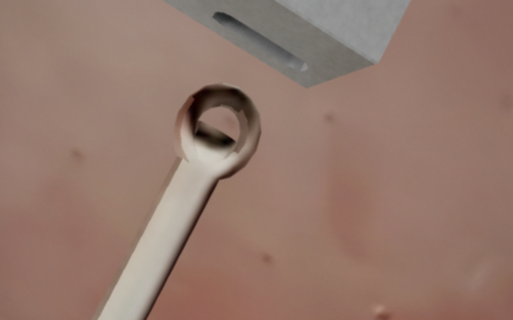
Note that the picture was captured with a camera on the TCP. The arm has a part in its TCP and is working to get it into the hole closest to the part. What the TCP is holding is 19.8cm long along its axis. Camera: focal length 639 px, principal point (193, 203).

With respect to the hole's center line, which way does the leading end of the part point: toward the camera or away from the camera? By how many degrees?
Toward, 0.6°
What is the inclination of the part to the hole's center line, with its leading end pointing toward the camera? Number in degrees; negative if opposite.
0.6
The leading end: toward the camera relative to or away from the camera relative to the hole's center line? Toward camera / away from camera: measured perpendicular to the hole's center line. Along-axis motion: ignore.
Away
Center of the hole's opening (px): (260, 42)
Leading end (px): (240, 87)
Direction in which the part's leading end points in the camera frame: [0.47, -0.88, 0.05]
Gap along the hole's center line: 8.2 mm
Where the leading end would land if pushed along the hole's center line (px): (253, 63)
